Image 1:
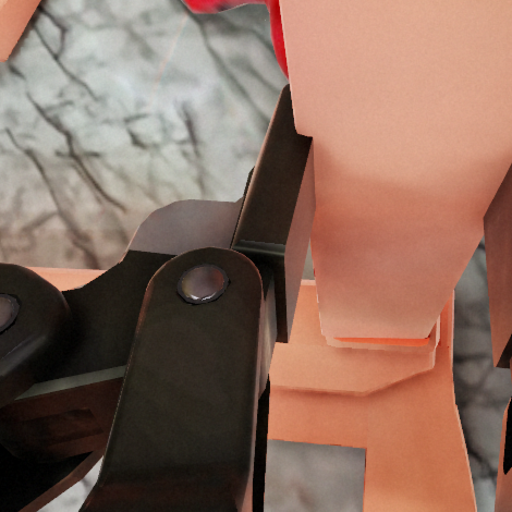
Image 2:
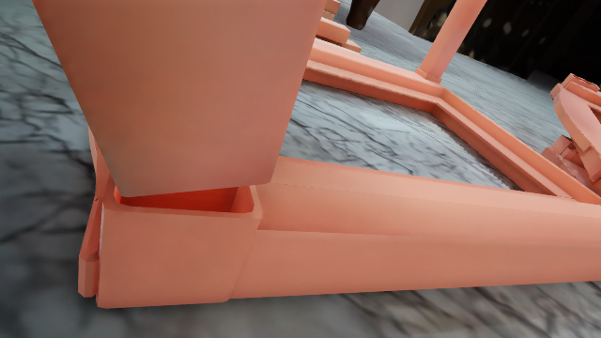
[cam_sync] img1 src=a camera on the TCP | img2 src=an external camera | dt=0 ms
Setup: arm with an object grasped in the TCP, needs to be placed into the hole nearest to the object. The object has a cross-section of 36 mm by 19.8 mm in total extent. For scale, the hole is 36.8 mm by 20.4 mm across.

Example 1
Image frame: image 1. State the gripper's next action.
Swing the object's rear end 13° to the left and 20° toward the bottom of the picture, pivoting on its leading end. Roll it 4° clockwise, as seen from its rear end. Move the object 3.3 mm toward the bottom of the picture. Then guide it straight in.
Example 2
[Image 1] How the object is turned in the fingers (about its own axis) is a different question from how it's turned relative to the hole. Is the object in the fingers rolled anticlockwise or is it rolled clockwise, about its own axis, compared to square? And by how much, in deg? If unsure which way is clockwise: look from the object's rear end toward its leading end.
6° anticlockwise
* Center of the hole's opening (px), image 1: [381, 315]
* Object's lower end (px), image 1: [375, 308]
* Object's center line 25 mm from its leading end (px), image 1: [380, 284]
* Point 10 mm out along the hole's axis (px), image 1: [375, 318]
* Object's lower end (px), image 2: [197, 156]
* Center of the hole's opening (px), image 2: [189, 185]
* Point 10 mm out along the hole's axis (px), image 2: [196, 157]
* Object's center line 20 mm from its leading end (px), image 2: [195, 103]
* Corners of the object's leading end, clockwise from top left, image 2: [120, 129], [259, 123], [272, 183], [118, 198]
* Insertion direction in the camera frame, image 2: [-0.35, 0.79, 0.51]
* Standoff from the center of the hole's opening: 12.6 mm
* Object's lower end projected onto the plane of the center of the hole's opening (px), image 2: [188, 193]
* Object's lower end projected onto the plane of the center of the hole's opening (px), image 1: [382, 306]
